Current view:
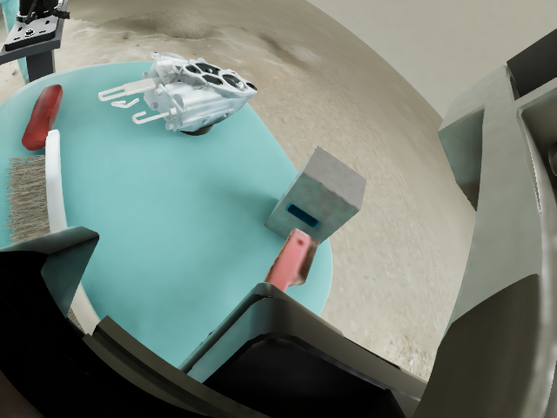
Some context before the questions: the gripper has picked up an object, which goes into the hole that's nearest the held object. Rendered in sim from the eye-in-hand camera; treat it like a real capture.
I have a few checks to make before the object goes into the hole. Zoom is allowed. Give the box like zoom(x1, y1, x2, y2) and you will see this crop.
zoom(220, 150, 380, 310)
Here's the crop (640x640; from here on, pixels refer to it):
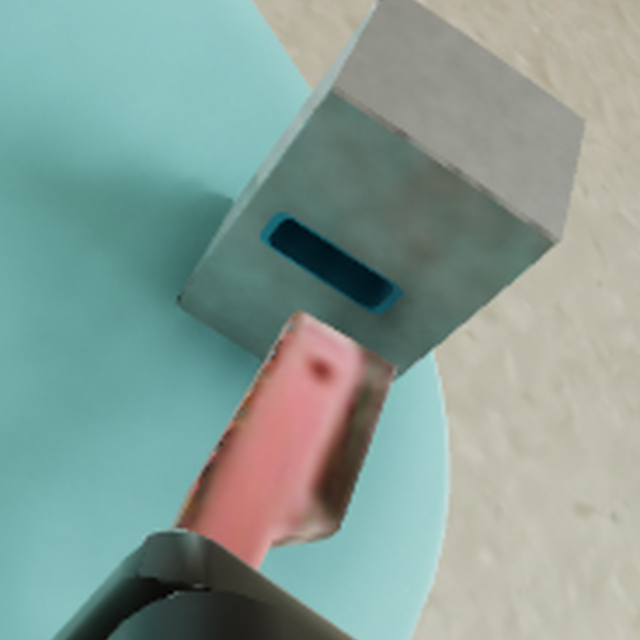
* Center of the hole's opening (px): (330, 264)
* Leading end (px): (343, 342)
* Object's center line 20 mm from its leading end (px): (301, 441)
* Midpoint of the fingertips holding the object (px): (200, 624)
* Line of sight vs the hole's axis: 48°
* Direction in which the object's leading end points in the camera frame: [0.36, -0.59, 0.72]
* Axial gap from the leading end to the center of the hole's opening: 6.8 mm
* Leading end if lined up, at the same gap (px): (315, 296)
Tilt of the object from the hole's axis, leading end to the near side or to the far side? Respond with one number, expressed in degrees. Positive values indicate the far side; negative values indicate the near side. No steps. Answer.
5
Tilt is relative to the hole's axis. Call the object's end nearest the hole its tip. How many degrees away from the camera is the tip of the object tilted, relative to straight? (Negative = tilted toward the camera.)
5°
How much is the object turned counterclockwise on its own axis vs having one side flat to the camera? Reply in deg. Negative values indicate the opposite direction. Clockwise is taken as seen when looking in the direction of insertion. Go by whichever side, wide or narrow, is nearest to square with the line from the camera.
-15
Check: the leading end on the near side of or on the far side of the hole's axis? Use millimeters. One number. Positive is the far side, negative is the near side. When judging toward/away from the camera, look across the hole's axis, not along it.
7.0
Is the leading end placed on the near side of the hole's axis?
No
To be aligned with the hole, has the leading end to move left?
Yes
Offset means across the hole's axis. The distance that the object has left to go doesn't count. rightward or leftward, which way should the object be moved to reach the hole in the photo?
leftward
